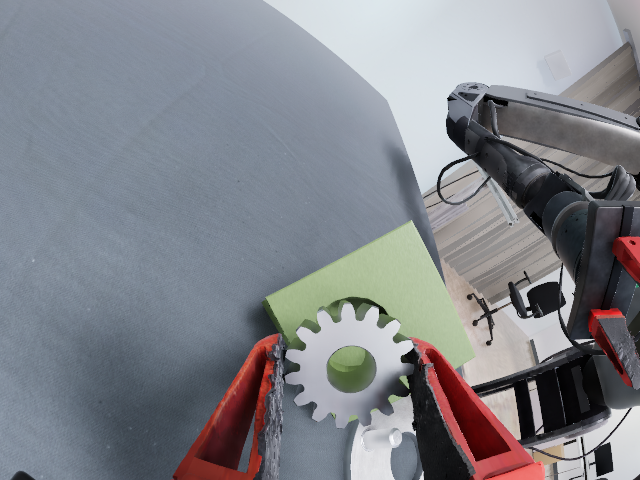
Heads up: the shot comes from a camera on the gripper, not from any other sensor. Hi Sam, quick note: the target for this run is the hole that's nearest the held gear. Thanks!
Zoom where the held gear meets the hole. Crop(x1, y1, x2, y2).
crop(260, 240, 450, 430)
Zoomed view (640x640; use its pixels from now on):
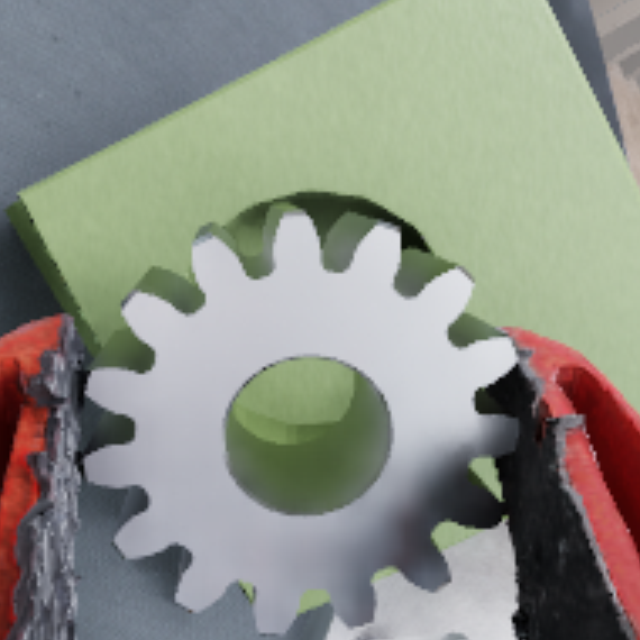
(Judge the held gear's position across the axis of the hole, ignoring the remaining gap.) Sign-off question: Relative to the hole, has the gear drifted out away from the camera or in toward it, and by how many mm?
In toward the camera, 4.2 mm
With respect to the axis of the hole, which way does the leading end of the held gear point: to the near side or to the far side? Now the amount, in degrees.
far side, 7°
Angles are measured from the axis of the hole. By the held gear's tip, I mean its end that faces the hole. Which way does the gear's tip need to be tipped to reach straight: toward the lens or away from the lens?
Toward the lens, by 7°.
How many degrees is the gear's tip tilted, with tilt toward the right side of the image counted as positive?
-4°
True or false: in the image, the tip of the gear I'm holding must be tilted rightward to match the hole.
True
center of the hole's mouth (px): (315, 330)
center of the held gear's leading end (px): (290, 382)
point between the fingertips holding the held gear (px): (295, 381)
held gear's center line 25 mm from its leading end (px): (307, 436)
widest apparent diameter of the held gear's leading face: 358 px
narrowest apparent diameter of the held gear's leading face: 340 px
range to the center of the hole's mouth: 15.4 cm
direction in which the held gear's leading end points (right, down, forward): [0.02, 0.18, 0.98]
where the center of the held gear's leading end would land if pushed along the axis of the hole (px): (289, 305)
